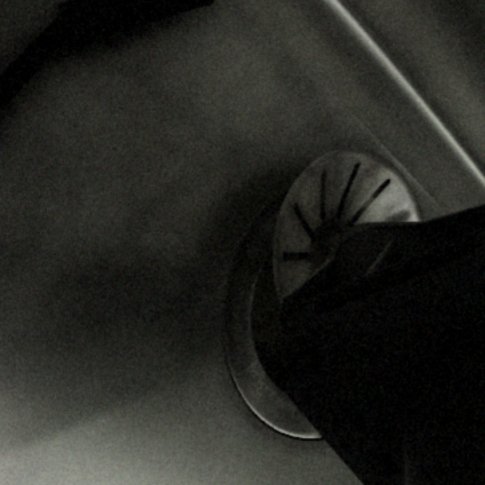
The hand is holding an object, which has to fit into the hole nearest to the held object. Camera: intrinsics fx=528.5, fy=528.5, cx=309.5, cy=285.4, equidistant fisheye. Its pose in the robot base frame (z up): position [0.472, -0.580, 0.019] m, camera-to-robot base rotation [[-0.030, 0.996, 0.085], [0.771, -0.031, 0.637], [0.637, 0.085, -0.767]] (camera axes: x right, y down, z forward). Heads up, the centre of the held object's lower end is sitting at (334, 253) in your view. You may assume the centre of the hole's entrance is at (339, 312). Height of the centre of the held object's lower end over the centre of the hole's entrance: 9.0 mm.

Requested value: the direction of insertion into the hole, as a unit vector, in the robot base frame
[0.00, 0.00, -1.00]
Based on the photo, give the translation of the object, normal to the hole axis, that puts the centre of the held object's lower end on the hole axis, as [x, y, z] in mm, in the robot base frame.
[26.0, 12.4, 0.0]
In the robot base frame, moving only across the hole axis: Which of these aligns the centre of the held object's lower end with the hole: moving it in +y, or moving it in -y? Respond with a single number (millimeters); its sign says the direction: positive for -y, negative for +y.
-12
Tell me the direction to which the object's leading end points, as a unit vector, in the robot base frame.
[0.01, -0.01, -1.00]
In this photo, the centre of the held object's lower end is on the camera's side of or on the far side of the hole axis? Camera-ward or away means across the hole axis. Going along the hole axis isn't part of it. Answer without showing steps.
Camera's side
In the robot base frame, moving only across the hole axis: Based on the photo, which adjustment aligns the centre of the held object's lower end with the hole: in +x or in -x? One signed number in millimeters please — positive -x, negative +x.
-26
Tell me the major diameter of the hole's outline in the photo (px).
271 px
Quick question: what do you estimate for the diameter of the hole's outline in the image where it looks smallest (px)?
202 px
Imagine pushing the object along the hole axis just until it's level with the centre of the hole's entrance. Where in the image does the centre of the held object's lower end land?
(319, 252)
